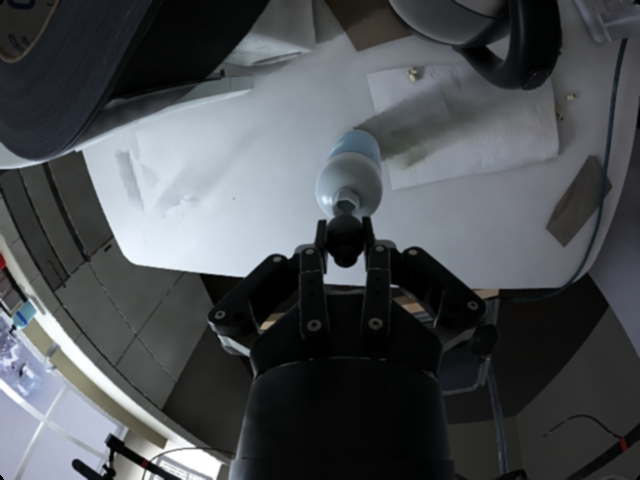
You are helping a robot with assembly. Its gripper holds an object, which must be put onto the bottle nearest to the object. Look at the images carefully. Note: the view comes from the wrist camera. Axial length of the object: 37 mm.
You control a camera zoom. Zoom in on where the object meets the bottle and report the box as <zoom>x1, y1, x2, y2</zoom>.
<zoom>290, 150, 400, 260</zoom>
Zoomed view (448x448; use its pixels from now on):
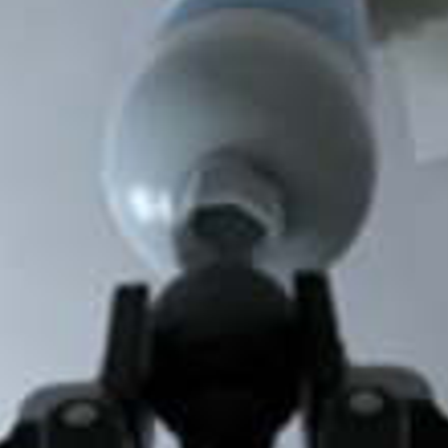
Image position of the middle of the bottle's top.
(223, 245)
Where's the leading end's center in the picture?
(224, 325)
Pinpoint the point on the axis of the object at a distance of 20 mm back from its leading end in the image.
(225, 388)
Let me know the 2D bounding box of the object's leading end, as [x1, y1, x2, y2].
[148, 258, 298, 386]
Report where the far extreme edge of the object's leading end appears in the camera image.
(211, 385)
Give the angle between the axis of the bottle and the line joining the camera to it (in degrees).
28
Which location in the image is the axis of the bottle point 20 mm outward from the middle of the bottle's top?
(213, 294)
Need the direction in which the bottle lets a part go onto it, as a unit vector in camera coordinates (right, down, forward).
[0.17, -0.55, 0.82]
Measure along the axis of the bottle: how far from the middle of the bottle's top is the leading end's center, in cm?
2.31 cm
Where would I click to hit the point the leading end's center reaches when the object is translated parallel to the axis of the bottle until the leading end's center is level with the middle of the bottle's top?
(235, 265)
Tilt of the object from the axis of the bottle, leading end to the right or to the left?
Left
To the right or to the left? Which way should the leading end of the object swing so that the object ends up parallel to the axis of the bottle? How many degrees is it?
6 deg right
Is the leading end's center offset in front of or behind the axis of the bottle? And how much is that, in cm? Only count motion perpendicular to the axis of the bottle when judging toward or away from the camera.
0.41 cm behind
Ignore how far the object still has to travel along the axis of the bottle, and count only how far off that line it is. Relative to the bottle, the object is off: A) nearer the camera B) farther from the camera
B
